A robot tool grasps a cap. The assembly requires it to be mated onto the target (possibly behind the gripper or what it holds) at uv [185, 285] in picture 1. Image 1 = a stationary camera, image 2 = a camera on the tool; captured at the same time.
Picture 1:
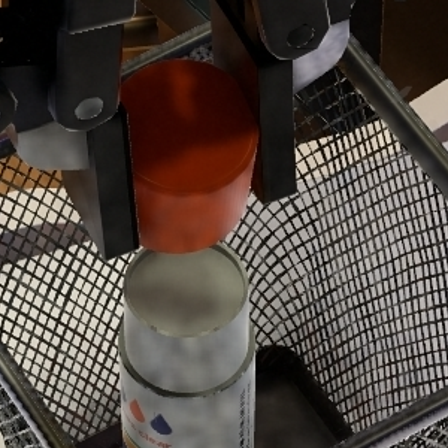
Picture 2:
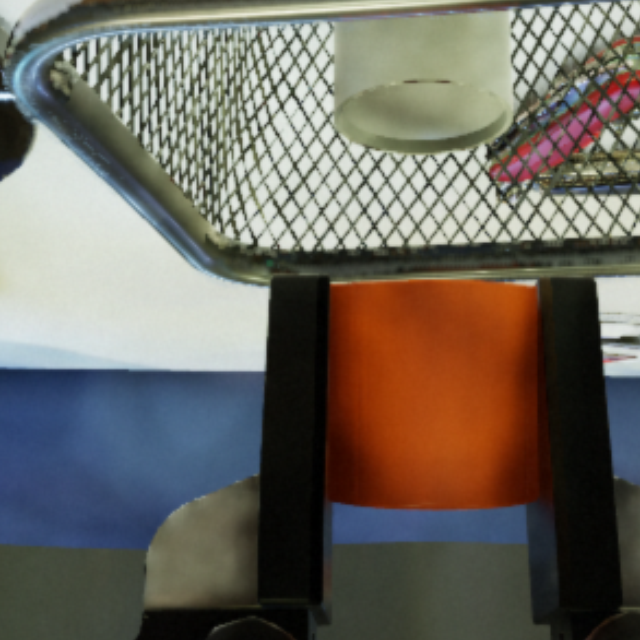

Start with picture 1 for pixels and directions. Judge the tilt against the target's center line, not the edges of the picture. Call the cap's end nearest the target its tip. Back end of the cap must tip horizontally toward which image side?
Left
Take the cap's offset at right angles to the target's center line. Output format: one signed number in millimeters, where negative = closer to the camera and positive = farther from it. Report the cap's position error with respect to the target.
5.1
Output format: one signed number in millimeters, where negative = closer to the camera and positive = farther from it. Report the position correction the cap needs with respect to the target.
-5.1
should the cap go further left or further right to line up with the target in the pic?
further right
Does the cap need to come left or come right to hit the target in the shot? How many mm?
Right, 1.8 mm
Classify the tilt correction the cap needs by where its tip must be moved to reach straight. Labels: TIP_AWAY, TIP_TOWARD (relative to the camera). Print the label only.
TIP_TOWARD
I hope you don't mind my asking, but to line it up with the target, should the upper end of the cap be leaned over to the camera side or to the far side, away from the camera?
Far side
